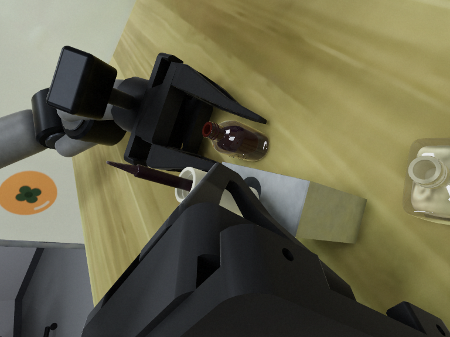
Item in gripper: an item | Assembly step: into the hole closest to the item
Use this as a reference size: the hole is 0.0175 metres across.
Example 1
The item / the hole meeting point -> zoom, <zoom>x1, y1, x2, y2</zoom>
<zoom>150, 110, 300, 260</zoom>
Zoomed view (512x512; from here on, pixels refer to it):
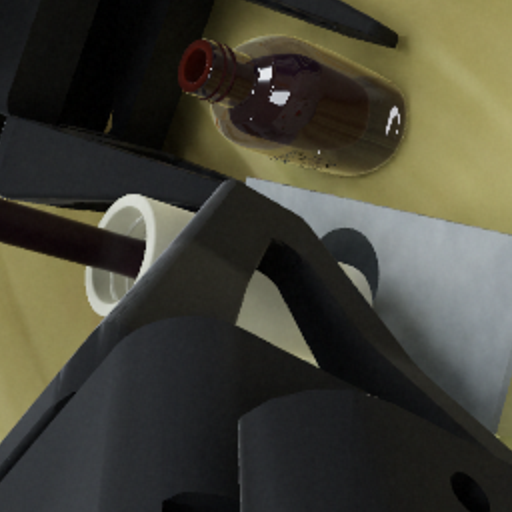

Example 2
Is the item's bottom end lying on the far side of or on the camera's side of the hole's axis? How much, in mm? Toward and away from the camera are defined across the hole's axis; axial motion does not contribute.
3.0 mm to the camera's side
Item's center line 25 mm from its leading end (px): (211, 279)
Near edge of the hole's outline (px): (377, 289)
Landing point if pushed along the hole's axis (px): (344, 316)
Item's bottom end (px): (337, 314)
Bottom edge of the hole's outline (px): (326, 335)

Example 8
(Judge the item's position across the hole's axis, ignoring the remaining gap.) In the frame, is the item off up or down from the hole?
down

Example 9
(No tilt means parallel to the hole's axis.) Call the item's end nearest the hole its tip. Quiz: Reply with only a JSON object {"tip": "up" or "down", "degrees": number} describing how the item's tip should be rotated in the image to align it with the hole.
{"tip": "up", "degrees": 2.9}

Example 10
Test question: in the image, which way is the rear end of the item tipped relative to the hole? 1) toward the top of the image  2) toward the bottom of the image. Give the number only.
1
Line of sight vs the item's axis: 48.1 degrees

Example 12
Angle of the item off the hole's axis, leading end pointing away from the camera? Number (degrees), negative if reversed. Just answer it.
-3.6

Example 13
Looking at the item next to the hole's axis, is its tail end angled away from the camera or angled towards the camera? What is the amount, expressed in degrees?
3.6 degrees away
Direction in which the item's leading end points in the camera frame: [0.77, 0.26, 0.58]
